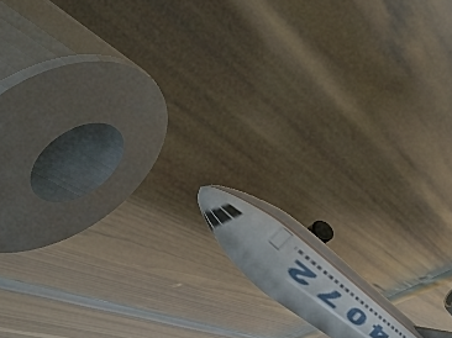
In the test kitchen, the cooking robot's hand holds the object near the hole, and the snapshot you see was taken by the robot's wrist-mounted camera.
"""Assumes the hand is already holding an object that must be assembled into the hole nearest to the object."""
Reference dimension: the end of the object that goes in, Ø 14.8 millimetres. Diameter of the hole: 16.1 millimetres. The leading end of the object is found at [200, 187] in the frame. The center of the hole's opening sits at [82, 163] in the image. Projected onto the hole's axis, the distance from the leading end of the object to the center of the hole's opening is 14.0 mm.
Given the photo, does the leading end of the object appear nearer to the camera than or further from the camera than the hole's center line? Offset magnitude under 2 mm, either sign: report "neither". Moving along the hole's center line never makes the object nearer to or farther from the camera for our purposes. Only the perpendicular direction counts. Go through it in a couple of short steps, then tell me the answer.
Leading end at [200, 187], hole at [82, 163]
Gap along the axis ≈ 14.0 mm
Pushed straight in, it lands at [98, 123]
Its miss has a component of 16.7 px nearer to the camera
Scale that way ≈ 4.4 px/mm
Offset = 16.7 / 4.4 = 3.8 mm
Answer: nearer

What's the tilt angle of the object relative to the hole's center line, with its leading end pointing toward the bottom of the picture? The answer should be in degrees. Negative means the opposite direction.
-9

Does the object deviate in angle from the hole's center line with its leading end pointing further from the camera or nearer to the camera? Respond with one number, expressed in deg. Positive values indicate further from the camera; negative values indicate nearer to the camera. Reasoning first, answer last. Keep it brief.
If it were straight, the object would be seen about 75° from end-on
It's seen about 81° from end-on
Its back end leans 81 - 75 = 6° further from the camera, so its leading end points nearer to the camera
Answer: -6

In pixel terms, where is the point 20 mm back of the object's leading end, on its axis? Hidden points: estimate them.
[295, 263]

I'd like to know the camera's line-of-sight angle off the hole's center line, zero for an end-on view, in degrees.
66

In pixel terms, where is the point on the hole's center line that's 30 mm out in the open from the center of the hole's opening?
[269, 268]
